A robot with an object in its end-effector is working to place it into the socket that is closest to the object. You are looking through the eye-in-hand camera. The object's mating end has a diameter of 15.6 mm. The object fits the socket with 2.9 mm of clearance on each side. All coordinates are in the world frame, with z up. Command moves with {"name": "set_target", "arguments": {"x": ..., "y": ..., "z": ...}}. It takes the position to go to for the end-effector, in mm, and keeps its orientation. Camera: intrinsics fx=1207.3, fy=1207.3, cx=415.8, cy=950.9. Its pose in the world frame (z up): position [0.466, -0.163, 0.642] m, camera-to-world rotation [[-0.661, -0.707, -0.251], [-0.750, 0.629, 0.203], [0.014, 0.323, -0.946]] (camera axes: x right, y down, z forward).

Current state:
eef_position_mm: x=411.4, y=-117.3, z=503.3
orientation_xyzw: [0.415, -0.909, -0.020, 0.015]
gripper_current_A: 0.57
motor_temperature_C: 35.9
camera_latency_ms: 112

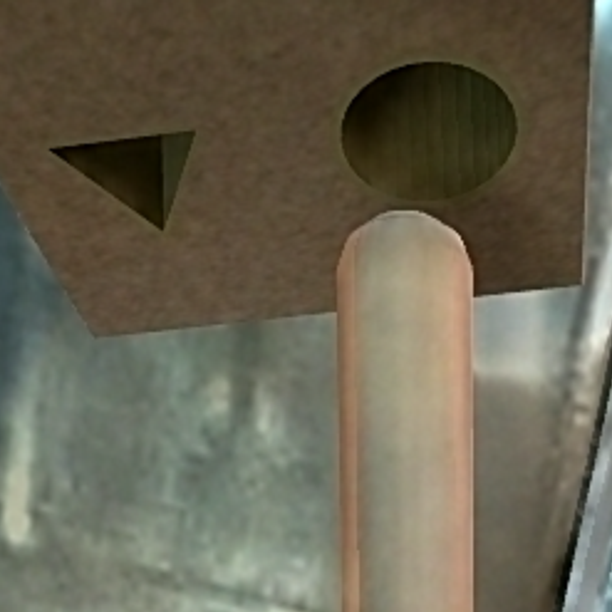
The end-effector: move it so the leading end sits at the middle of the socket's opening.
{"name": "set_target", "arguments": {"x": 418.8, "y": -128.0, "z": 489.3}}
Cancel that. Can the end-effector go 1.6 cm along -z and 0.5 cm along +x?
{"name": "set_target", "arguments": {"x": 416.4, "y": -117.3, "z": 487.3}}
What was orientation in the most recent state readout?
[0.415, -0.909, -0.020, 0.015]
